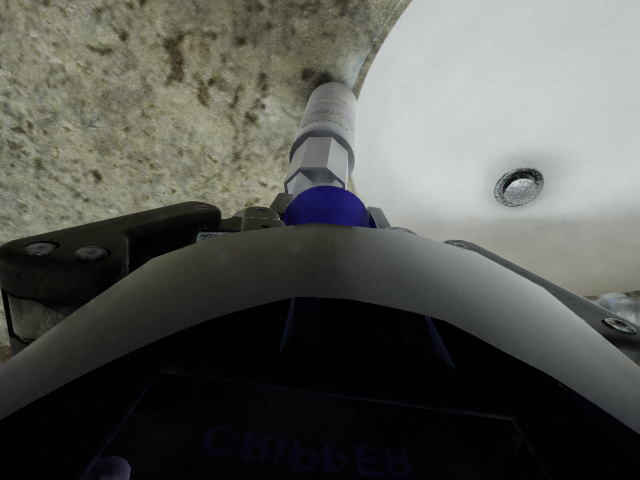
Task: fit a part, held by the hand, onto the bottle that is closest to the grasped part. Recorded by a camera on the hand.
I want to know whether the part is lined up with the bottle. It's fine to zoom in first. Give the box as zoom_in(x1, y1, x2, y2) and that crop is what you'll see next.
zoom_in(240, 100, 400, 260)
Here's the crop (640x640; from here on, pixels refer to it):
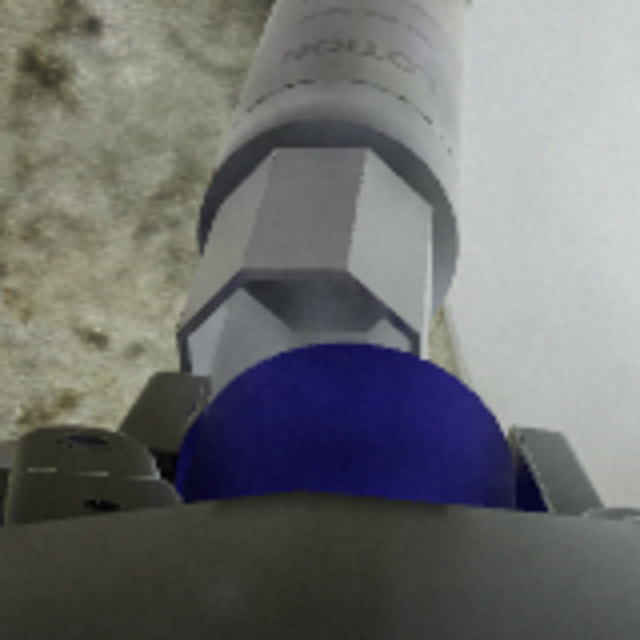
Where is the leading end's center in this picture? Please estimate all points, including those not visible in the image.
(350, 485)
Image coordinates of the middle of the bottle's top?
(300, 379)
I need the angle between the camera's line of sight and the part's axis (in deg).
36
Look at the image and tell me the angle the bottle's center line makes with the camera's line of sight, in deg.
33
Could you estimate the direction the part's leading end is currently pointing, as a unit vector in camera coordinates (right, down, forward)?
[0.08, -0.63, 0.77]
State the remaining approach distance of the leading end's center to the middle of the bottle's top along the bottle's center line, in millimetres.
14.8 mm
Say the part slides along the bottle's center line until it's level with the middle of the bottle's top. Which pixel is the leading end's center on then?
(359, 411)
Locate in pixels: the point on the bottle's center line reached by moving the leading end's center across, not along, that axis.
(286, 452)
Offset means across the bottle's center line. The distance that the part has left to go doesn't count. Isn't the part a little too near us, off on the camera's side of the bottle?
No
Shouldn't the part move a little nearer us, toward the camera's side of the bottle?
Yes
